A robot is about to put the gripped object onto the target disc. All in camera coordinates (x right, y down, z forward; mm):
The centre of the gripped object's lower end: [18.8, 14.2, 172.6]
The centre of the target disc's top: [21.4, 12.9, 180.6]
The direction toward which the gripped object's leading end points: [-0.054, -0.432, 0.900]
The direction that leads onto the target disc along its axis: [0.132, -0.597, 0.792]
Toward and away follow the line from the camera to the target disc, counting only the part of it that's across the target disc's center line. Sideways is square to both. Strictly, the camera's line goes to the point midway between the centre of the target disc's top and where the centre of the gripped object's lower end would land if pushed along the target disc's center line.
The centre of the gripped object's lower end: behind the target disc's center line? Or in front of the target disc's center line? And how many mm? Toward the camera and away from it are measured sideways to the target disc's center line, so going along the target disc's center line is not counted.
4 mm in front
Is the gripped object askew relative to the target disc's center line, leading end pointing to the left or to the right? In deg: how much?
11° left
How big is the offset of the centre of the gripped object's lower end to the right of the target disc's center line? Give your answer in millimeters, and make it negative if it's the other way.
-2
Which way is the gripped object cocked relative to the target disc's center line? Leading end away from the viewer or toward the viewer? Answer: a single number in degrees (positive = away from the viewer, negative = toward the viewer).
11
